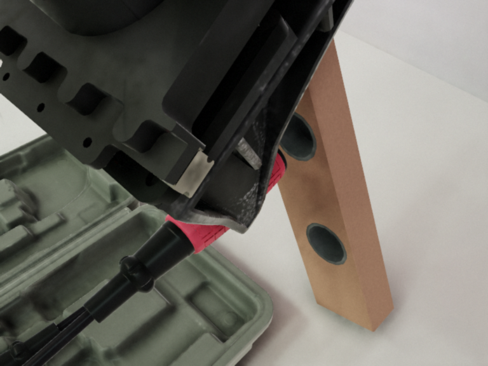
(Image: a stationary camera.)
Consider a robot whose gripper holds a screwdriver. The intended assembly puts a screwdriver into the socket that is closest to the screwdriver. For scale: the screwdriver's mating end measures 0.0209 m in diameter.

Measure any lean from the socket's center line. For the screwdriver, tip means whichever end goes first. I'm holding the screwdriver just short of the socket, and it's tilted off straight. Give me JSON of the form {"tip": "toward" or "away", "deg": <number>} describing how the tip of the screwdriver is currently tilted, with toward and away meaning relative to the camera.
{"tip": "toward", "deg": 4}
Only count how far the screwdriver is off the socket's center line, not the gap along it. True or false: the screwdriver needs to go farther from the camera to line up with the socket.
False
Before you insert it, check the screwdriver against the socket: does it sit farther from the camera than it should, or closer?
Farther
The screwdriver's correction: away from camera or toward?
Toward the camera.
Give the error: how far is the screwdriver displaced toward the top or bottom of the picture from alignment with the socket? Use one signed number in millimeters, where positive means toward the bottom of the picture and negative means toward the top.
+2 mm
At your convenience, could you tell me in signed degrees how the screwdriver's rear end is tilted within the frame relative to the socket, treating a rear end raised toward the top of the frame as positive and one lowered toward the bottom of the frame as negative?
-6°
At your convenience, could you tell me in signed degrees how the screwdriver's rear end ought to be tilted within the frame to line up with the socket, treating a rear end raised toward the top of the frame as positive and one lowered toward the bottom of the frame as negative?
+6°
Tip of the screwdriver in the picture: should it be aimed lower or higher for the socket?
lower
